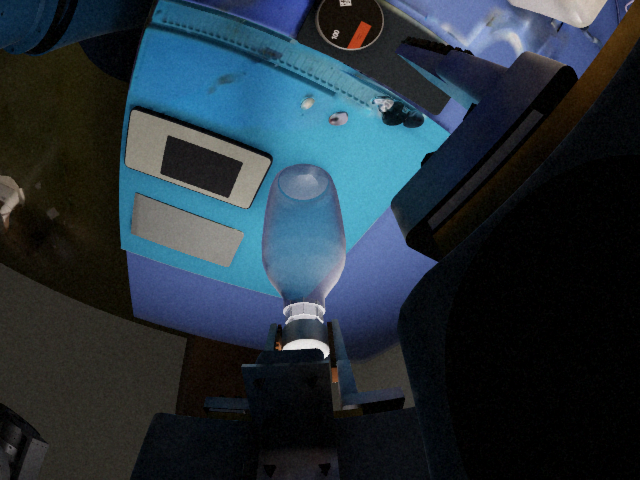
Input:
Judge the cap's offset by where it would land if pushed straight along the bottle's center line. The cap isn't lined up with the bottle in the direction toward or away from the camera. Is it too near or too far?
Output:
Too far
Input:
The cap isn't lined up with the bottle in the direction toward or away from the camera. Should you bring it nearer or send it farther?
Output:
Nearer
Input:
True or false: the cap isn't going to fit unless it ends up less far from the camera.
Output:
True
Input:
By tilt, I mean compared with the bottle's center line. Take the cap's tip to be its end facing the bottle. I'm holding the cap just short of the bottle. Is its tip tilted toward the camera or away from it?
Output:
Away from the camera.
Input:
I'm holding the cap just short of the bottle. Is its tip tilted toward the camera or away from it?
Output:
Away from the camera.
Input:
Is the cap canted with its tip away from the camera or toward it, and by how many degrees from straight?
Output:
Tip away from the camera, 12°
